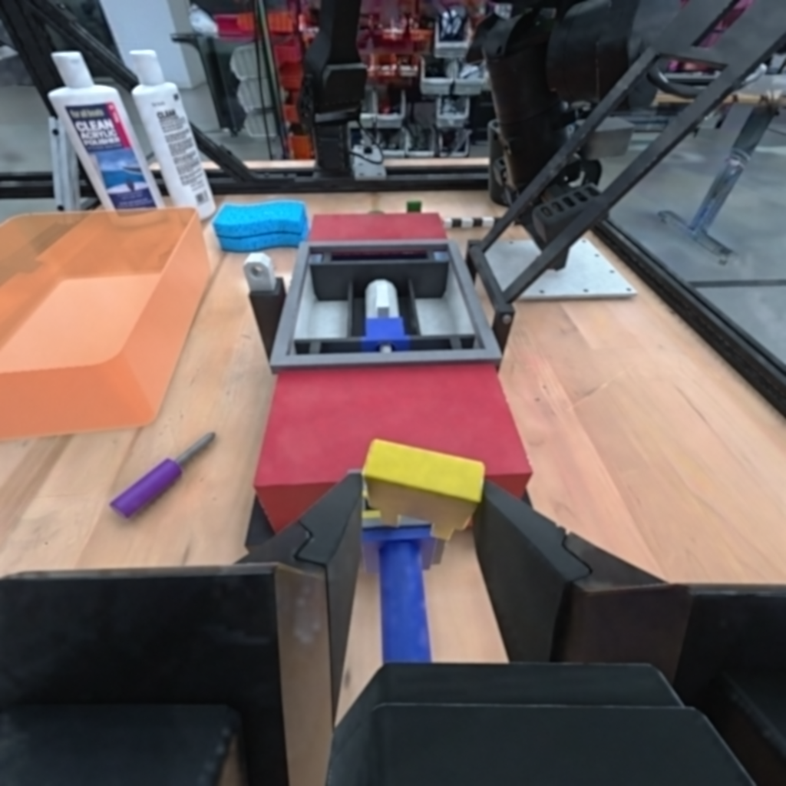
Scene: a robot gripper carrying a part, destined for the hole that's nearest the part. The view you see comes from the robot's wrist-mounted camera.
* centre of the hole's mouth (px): (397, 502)
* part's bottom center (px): (414, 528)
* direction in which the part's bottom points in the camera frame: [0.01, 0.55, 0.83]
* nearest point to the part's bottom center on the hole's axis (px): (397, 500)
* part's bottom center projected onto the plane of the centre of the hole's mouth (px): (414, 530)
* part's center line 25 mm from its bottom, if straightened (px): (418, 496)

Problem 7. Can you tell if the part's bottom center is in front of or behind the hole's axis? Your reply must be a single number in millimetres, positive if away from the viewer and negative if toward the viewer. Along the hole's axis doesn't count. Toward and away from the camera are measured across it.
-12

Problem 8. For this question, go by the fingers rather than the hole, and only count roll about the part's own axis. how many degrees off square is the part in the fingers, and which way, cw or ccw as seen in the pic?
13° cw

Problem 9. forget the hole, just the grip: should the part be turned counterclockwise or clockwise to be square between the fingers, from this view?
counterclockwise

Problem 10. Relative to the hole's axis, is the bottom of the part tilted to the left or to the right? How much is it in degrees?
0°

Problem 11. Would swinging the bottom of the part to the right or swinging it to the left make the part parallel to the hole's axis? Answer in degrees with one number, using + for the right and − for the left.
0

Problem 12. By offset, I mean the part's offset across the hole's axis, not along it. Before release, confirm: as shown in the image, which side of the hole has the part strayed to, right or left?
Right

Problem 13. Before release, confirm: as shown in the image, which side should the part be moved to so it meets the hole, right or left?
Left

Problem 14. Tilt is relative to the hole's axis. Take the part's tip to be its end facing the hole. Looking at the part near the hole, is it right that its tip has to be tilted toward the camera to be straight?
Yes

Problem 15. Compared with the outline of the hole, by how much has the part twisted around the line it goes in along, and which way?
Clockwise, 17°.
